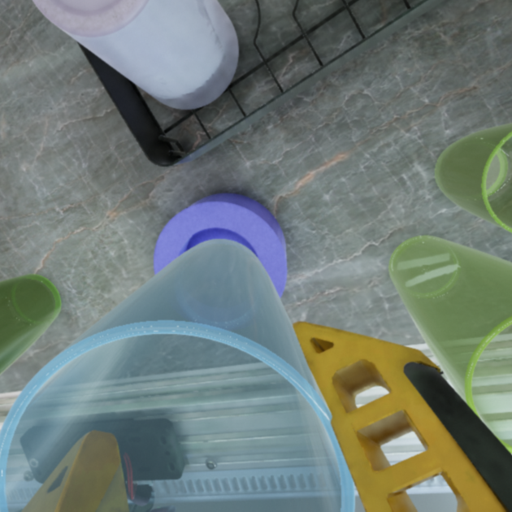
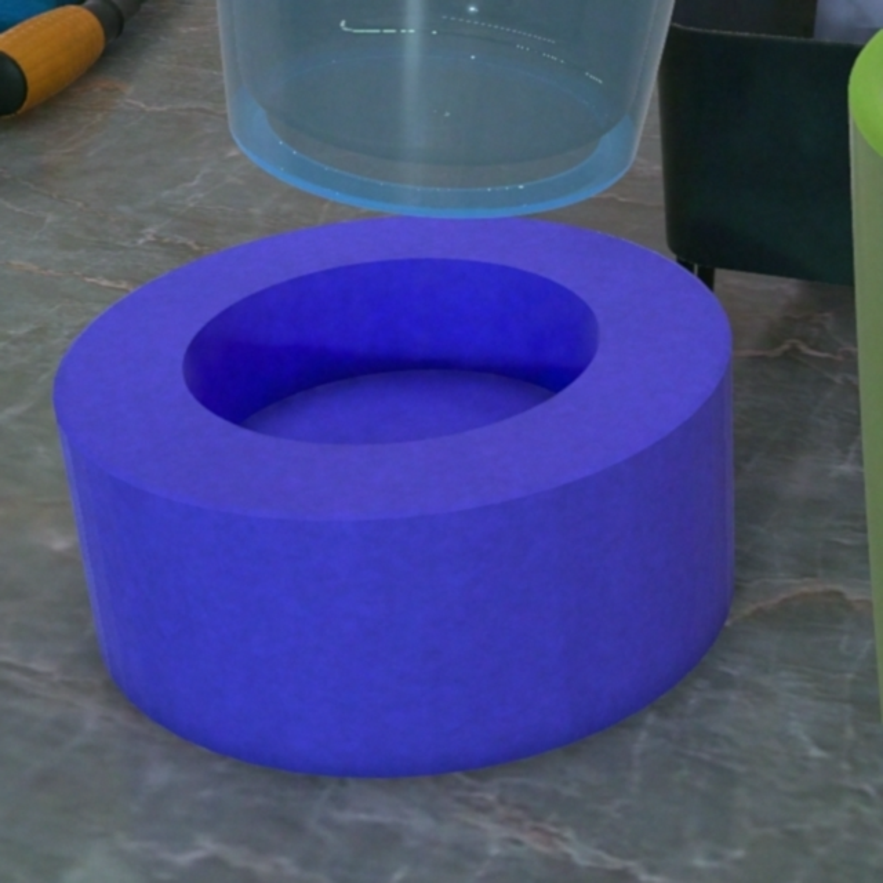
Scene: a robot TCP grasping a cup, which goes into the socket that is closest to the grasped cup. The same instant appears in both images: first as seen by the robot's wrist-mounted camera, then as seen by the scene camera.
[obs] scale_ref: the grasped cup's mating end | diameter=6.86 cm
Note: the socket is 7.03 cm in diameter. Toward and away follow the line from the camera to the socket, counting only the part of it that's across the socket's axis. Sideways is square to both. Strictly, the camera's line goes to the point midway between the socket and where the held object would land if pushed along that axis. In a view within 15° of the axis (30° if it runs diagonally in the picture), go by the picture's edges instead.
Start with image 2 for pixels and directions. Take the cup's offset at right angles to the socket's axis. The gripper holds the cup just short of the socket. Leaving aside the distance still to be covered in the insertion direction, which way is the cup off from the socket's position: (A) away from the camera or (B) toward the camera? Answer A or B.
B
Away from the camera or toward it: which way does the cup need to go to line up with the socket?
away
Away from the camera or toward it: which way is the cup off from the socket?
toward
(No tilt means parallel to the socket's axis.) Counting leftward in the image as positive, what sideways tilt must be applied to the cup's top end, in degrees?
8.5°
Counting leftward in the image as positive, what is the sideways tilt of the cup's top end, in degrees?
-8.5°
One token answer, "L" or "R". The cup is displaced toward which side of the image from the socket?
R
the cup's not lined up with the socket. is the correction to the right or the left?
to the left
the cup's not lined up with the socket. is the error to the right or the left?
to the right
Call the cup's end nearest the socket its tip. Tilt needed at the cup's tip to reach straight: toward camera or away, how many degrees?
Toward, 3.0°
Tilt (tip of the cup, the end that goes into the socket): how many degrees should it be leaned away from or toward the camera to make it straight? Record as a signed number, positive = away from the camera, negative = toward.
-3.0°
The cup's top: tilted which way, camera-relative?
Toward the camera.
